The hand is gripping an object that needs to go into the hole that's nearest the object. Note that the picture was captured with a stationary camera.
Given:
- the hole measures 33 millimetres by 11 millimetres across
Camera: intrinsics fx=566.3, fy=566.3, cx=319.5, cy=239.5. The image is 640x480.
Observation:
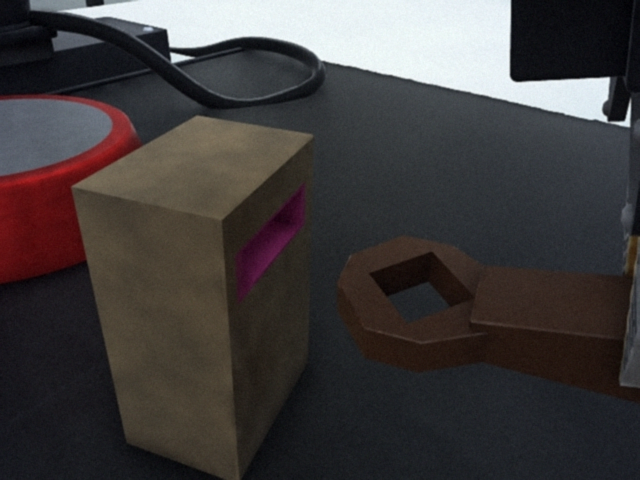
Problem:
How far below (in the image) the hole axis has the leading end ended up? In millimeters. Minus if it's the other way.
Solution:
7

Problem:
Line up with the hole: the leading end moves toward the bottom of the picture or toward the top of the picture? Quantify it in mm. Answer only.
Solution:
up, 7 mm

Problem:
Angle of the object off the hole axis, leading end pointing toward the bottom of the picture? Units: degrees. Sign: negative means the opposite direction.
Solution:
0

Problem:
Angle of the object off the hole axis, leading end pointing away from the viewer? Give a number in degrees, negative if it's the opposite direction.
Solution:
0

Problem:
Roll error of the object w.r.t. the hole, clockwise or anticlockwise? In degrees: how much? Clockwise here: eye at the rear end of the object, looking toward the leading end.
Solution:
anticlockwise, 10°

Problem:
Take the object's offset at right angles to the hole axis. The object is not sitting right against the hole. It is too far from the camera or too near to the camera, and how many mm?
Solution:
Too far from the camera, by 5 mm.

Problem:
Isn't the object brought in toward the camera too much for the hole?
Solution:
No
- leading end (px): [343, 283]
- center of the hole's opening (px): [274, 237]
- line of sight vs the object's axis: 76°
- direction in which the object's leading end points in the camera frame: [-0.94, -0.20, 0.29]
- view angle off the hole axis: 69°
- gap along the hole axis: 18 mm
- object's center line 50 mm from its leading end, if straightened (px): [567, 336]
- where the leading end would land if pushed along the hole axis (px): [275, 266]
